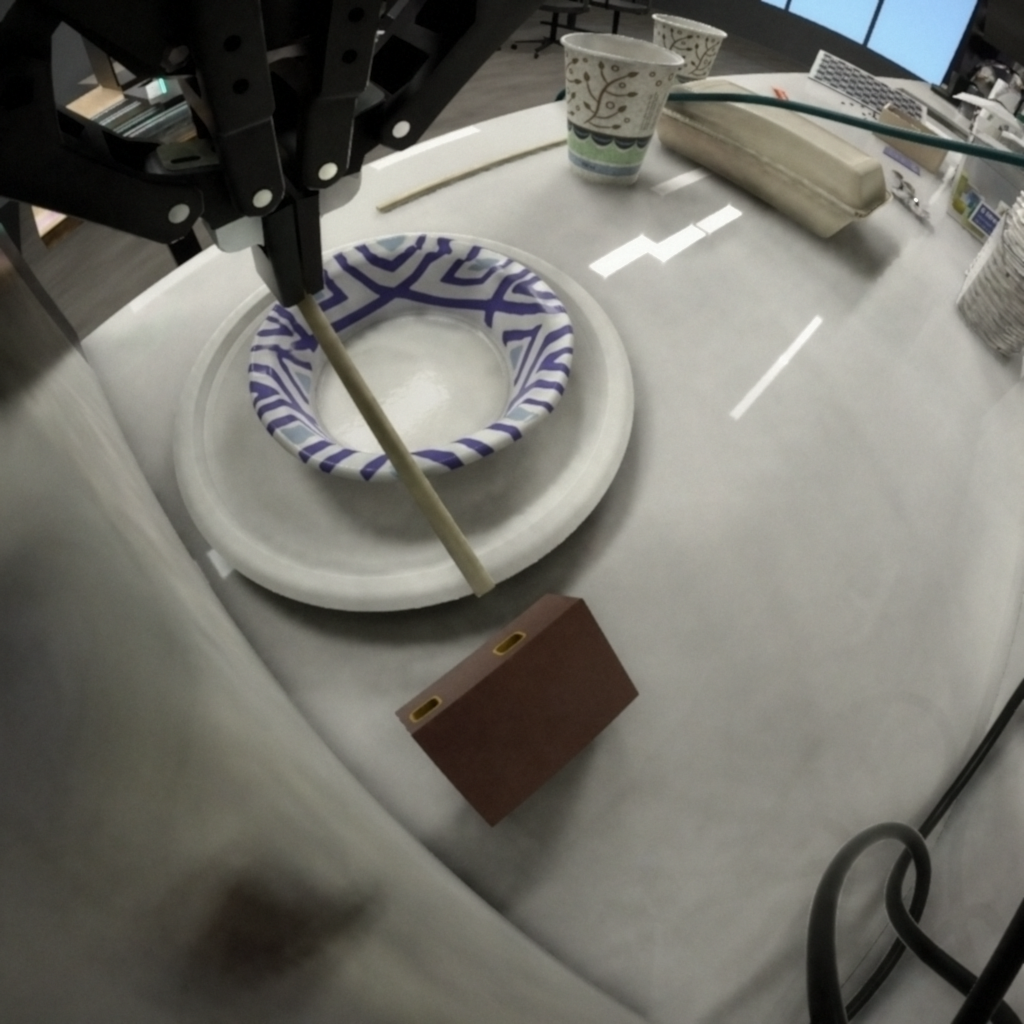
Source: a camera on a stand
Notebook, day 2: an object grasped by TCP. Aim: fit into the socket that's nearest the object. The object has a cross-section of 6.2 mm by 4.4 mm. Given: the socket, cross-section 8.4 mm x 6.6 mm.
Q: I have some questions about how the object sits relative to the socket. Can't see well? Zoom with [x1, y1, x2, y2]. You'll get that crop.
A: [400, 450, 610, 660]
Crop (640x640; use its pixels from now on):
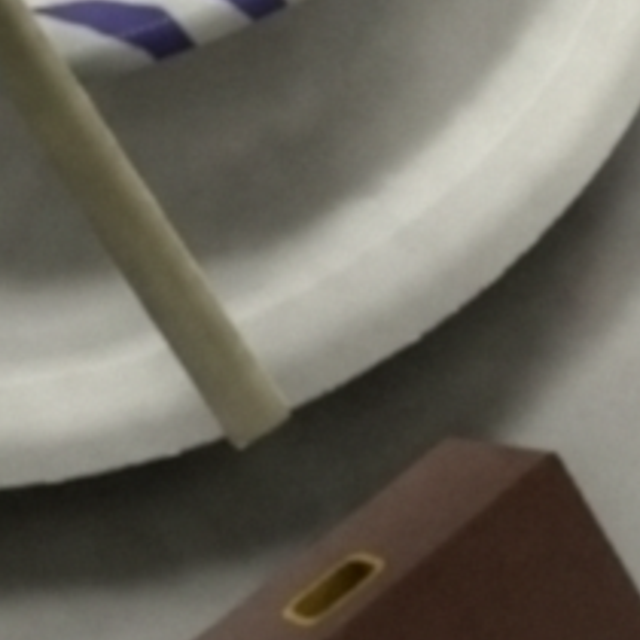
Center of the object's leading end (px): [263, 428]
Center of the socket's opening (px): [333, 588]
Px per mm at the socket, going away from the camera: 3.9
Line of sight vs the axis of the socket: 68 deg

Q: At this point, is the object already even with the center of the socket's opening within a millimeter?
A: No
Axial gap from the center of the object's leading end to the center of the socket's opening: 16 mm
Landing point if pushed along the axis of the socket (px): [349, 559]
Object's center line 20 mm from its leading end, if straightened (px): [148, 248]

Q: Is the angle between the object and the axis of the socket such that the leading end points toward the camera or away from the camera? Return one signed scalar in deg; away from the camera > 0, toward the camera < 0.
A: 0

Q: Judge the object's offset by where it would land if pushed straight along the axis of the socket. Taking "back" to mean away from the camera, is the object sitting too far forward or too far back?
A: too far back

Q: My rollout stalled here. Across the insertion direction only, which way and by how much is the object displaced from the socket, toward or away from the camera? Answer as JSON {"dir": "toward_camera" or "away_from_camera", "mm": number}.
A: {"dir": "away_from_camera", "mm": 4}

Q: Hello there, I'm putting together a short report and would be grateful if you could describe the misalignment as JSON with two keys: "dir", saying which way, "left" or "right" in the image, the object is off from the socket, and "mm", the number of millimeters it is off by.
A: {"dir": "right", "mm": 3}

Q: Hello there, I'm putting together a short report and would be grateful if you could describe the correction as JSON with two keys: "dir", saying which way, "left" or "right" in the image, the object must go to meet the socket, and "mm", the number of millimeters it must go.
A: {"dir": "left", "mm": 3}

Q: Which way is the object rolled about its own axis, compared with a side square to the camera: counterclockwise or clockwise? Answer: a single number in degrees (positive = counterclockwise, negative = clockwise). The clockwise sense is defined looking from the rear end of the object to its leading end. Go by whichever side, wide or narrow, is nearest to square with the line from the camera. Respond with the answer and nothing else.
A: -7

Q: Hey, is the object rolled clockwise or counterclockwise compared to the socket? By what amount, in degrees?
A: Clockwise, 23 deg

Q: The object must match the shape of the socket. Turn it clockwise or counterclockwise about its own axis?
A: Counterclockwise
